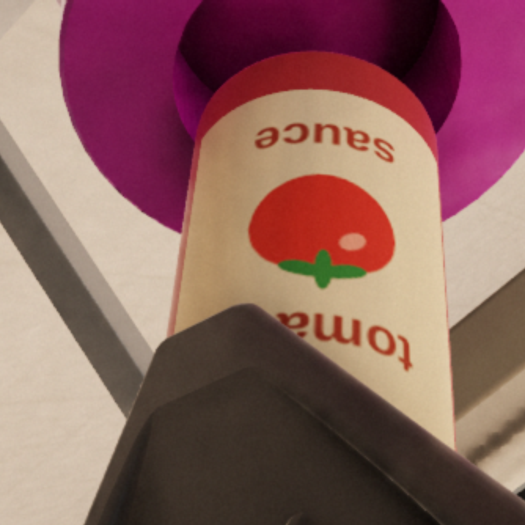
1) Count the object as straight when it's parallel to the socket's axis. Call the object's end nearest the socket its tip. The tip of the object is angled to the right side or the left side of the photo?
It is angled to the right side.
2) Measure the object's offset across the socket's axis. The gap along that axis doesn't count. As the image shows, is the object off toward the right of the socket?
No
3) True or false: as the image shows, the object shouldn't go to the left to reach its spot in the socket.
True
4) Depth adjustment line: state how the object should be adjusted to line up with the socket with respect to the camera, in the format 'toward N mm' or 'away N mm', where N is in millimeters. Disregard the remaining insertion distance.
toward 8.2 mm
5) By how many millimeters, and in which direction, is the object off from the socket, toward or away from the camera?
8.2 mm away from the camera
